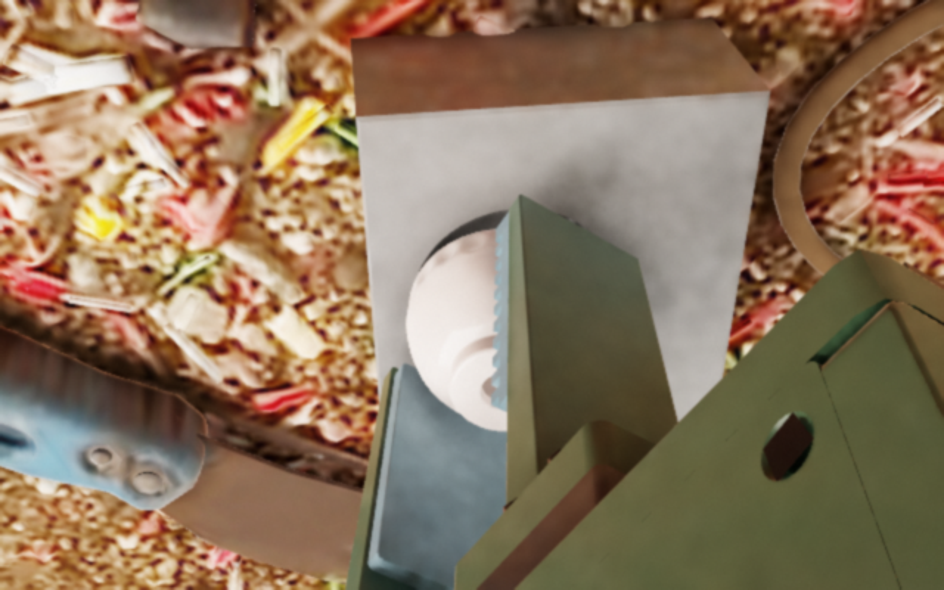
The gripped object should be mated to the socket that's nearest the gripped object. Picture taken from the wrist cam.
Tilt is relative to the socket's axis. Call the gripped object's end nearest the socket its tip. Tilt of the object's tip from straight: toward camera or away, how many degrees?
Away, 3°
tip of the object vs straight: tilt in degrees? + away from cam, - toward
+3°
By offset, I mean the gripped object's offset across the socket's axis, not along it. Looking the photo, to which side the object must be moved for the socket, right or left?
Right
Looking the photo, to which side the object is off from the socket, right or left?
Left
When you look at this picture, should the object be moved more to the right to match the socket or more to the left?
right
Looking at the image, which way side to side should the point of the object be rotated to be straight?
Left
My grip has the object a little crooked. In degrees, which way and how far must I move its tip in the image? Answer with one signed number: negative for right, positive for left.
9°
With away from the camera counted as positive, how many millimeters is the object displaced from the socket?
-1 mm
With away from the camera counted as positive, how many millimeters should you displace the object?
1 mm
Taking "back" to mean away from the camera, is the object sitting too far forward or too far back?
too far forward
